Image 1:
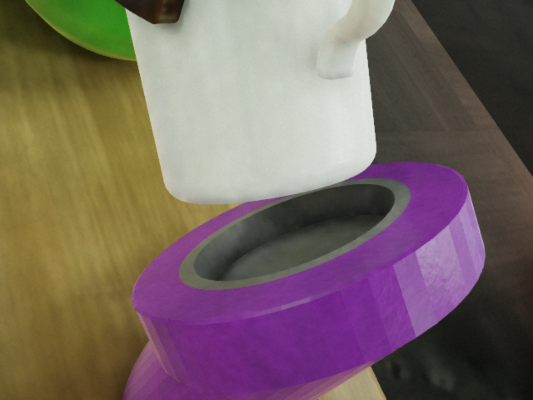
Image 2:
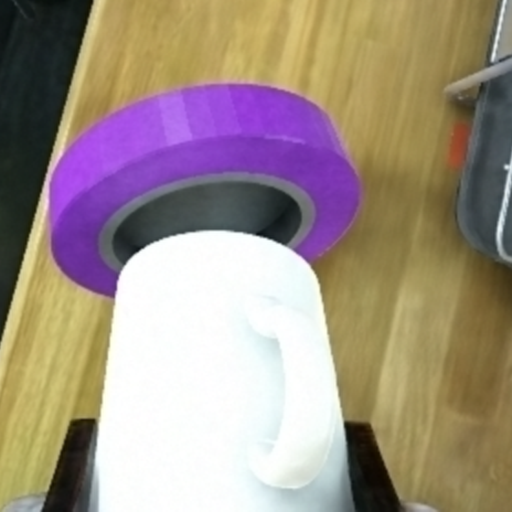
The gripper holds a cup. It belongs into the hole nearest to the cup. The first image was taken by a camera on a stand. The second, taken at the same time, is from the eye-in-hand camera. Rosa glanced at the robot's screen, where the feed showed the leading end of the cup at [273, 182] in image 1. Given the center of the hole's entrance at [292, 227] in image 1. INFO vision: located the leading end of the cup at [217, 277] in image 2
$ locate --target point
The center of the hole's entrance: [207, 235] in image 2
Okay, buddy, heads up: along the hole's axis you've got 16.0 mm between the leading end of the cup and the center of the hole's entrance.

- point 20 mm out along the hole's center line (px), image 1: [271, 170]
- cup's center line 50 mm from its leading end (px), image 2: [221, 428]
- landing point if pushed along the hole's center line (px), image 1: [290, 227]
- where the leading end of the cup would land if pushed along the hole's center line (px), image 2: [208, 237]
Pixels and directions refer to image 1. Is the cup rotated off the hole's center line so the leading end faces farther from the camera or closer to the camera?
closer
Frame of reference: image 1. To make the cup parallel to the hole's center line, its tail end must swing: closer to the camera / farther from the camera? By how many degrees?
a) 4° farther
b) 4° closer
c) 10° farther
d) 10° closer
b
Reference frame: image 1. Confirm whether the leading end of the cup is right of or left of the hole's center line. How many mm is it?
left, 1 mm
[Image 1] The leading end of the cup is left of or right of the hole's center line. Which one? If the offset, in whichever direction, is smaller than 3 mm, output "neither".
neither
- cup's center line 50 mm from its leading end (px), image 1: [247, 21]
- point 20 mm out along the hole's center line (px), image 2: [219, 286]
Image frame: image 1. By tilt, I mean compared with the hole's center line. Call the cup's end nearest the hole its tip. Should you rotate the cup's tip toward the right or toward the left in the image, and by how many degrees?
Toward the right, 11°
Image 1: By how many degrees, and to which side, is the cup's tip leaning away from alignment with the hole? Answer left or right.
11 degrees, left
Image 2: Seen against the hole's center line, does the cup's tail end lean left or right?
left
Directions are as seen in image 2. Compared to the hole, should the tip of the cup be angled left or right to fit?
Left.
